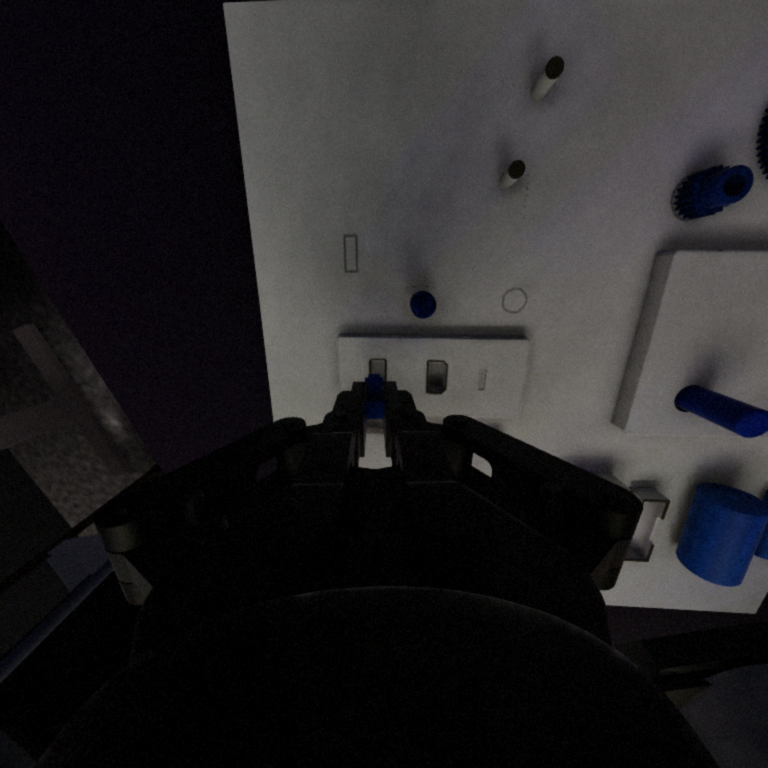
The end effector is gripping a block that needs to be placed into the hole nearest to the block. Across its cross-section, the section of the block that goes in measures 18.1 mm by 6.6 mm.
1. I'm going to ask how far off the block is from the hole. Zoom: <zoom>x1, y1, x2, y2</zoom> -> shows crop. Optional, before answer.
<zoom>330, 340, 430, 440</zoom>
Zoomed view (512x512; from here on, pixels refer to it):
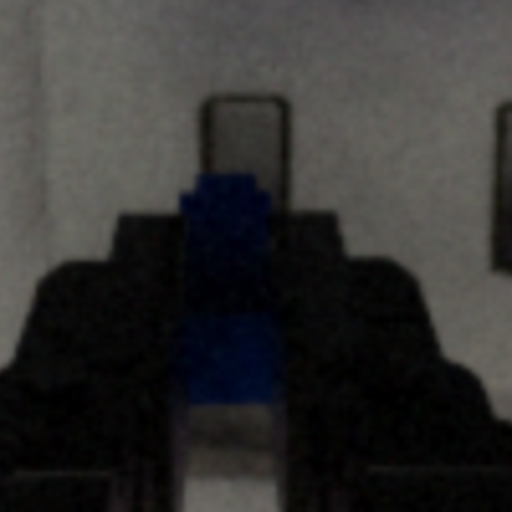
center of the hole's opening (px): (246, 183)
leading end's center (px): (231, 248)
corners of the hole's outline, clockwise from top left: (210, 103), (280, 104), (280, 261), (212, 260)
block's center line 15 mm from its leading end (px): (233, 308)
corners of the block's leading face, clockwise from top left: (195, 174), (255, 170), (265, 319), (207, 323)
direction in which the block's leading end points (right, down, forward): [-0.04, -0.39, 0.92]
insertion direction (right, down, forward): [0.06, -0.32, 0.95]
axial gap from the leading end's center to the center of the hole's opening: 23.8 mm
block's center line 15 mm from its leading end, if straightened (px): (218, 297)
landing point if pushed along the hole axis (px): (247, 184)
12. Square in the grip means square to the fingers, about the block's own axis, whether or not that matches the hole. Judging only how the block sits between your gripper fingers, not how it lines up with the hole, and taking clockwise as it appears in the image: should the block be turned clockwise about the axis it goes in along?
Yes
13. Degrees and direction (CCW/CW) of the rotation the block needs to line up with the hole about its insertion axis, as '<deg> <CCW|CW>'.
3 CW
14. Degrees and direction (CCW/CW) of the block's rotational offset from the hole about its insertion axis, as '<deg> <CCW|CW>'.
3 CCW
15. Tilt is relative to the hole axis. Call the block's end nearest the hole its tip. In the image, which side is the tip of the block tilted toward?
Left
